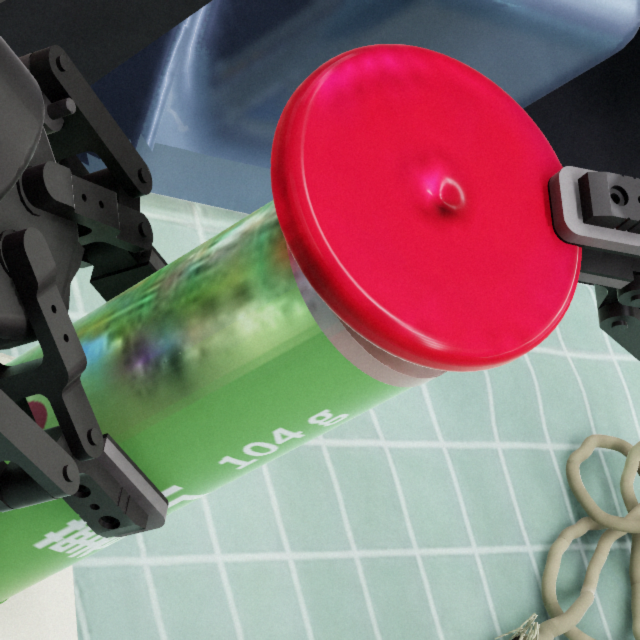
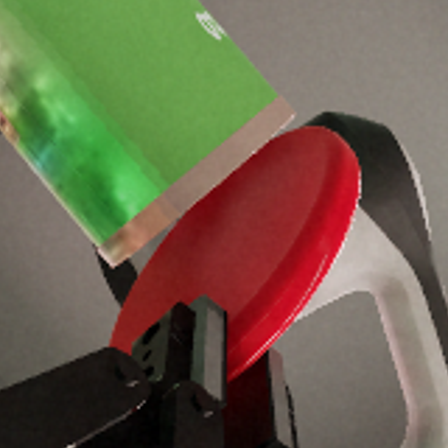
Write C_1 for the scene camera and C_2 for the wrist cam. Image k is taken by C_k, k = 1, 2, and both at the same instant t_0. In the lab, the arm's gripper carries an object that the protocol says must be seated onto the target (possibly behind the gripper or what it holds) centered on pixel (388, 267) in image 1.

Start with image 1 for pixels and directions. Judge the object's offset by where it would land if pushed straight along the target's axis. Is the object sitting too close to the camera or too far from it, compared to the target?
Too far
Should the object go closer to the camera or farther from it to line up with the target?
Closer
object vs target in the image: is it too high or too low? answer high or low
high
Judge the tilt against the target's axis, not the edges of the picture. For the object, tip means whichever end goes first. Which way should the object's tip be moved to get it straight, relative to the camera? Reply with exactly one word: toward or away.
toward
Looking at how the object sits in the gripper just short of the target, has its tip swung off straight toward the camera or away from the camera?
Its tip has swung 15° away from the camera.
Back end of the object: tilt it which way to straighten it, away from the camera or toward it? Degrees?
Away from the camera, 15°
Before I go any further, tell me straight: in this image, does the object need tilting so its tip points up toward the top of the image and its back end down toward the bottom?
Yes
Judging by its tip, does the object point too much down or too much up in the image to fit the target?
down
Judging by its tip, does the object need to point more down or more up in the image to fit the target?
up
